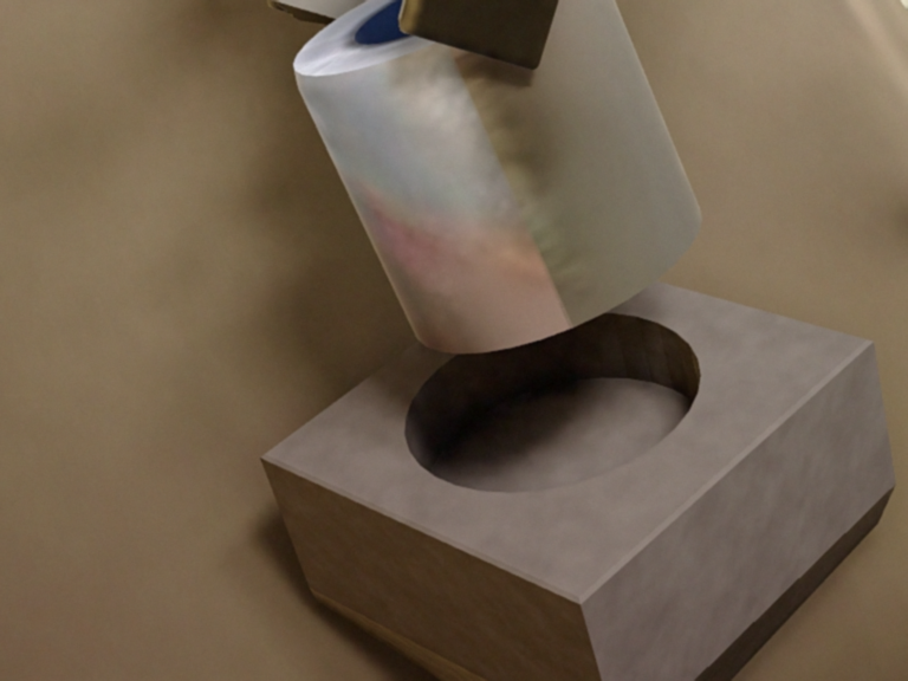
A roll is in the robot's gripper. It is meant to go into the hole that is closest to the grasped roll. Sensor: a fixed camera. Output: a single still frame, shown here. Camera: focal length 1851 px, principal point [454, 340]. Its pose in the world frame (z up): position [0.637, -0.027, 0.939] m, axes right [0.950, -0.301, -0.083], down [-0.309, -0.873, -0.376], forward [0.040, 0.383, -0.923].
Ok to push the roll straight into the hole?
No. Tilt the roll's tail end 9° to the right and 8° toward the viewer, pivoting on its leading end. Shift the roll 6.9 mm to the left and 1.2 mm toward the viewer. Then guide it straight in.

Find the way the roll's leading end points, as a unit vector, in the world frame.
[0.13, -0.70, -0.70]

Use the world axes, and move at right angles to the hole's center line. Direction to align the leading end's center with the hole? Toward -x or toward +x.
-x

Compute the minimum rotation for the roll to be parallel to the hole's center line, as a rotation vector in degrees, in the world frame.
[9, 6, -5]
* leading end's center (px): [555, 268]
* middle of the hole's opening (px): [550, 397]
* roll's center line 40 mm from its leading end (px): [468, 71]
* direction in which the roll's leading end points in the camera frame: [0.40, 0.84, 0.38]
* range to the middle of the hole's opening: 34.8 cm
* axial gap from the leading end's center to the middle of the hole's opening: 25.9 mm
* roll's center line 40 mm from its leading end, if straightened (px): [503, 70]
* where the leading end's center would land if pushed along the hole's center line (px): [585, 384]
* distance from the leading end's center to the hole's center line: 7.0 mm
